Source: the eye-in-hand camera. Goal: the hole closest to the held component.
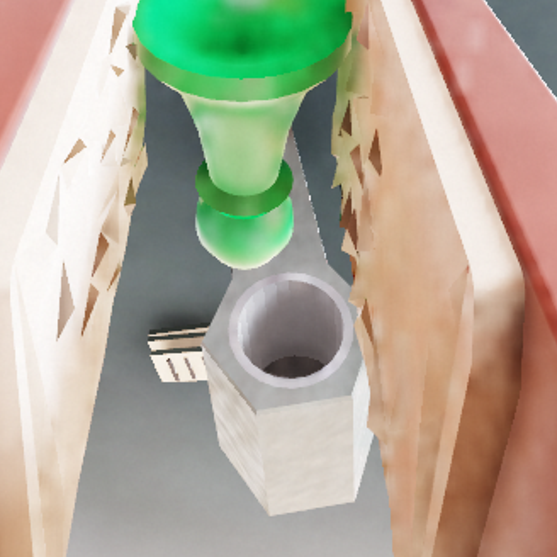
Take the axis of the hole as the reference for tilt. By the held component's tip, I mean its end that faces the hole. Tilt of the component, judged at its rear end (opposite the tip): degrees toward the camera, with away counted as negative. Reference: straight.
-3°
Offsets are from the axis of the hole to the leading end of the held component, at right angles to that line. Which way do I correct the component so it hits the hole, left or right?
right
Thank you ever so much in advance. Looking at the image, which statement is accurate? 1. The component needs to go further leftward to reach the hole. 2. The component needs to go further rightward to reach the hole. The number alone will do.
2
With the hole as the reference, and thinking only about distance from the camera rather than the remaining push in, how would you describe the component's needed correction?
Further from the camera
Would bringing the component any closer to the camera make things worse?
Yes
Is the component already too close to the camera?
Yes
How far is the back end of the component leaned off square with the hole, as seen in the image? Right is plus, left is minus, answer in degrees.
4°
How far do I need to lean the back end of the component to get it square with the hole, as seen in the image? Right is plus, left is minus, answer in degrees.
-4°
